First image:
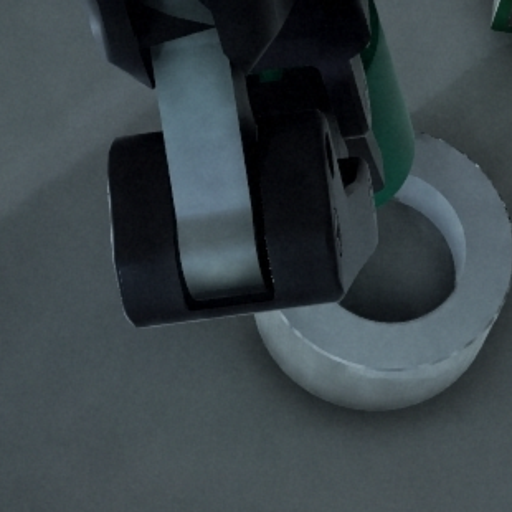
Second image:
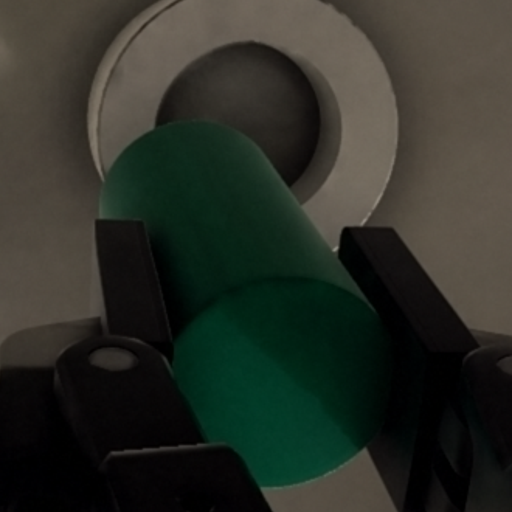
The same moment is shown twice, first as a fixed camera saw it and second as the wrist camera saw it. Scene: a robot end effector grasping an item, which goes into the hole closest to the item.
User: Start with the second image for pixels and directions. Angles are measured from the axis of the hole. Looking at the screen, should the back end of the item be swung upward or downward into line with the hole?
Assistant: upward

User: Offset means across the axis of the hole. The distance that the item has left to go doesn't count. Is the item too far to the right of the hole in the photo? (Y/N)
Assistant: N

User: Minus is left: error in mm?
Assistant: -13.4 mm

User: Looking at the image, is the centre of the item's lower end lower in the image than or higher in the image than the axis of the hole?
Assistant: Lower

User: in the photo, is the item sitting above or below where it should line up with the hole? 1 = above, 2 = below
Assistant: 2
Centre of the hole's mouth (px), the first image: (387, 245)
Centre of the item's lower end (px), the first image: (343, 148)
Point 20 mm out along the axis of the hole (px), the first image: (397, 210)
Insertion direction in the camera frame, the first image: [-0.08, 0.26, 0.96]
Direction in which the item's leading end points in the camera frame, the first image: [0.15, 0.20, 0.97]
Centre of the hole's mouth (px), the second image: (247, 133)
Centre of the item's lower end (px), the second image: (187, 202)
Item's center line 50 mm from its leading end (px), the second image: (251, 351)
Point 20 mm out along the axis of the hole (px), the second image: (270, 144)
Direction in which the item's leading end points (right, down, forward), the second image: [-0.03, -0.35, 0.94]
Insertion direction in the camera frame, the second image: [0.00, -0.12, 0.99]
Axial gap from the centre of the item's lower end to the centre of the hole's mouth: 21.3 mm
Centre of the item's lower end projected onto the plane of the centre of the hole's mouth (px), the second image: (172, 184)
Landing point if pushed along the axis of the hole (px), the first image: (335, 188)
